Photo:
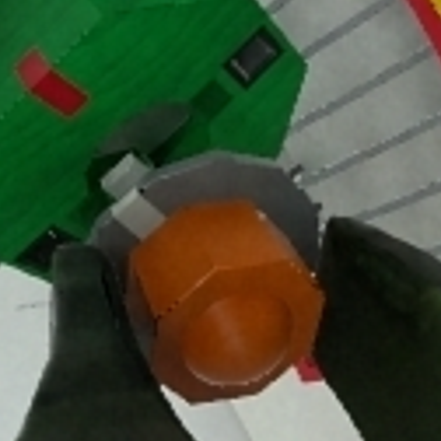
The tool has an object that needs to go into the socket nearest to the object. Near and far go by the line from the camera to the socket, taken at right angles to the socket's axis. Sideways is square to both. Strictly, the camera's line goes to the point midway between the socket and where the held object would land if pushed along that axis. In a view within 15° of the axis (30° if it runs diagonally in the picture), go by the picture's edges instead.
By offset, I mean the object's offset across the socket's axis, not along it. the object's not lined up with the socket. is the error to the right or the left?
to the left

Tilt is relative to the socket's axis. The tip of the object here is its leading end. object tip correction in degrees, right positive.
-4

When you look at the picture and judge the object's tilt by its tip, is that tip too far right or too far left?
The tip is too far right.

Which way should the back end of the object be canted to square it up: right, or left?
It should be canted right.

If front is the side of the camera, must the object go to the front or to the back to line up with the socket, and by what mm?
To the front, 3 mm.

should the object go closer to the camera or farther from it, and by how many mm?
closer to the camera, 3 mm

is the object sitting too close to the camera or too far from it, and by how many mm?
too far from the camera, 3 mm

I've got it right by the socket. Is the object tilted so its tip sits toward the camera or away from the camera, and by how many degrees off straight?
Tip away from the camera, 20°

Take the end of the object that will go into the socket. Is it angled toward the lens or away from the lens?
Away from the lens
